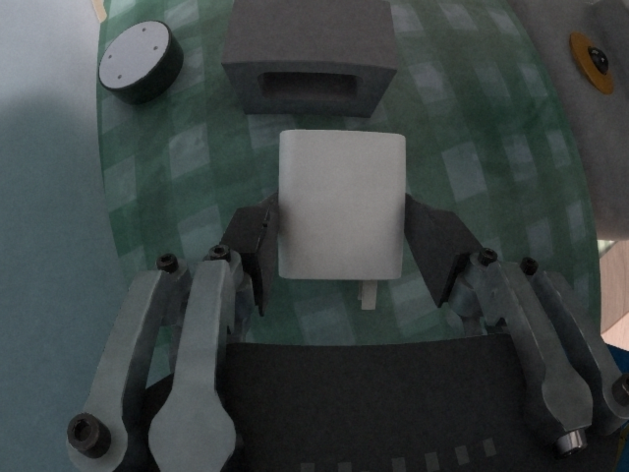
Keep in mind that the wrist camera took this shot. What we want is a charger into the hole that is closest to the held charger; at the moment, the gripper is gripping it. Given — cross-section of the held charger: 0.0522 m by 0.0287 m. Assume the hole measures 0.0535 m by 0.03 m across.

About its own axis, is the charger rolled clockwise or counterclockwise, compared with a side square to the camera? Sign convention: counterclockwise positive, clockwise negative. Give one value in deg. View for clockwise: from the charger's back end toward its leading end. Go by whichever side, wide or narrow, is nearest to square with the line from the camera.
-5
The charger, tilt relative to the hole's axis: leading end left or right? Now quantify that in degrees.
0°
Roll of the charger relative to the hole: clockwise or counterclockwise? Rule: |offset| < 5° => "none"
none
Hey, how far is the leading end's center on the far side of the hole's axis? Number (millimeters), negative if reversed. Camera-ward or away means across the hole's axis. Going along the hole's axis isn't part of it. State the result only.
-16.0
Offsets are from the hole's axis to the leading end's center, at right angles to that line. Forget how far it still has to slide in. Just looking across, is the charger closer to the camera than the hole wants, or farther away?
closer
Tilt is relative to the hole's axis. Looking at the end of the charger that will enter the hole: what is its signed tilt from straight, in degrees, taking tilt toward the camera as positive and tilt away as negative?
7°
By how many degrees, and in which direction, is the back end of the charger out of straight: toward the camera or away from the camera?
7°, away from the camera
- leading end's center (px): [341, 137]
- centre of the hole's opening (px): [310, 87]
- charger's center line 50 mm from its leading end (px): [339, 251]
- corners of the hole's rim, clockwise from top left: [255, 72], [366, 76], [355, 102], [263, 99]
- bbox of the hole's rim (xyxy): [255, 72, 366, 102]
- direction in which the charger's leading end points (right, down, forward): [0.01, -0.99, -0.13]
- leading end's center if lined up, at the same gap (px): [308, 148]
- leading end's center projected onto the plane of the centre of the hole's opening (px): [341, 71]
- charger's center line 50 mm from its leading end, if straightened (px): [340, 252]
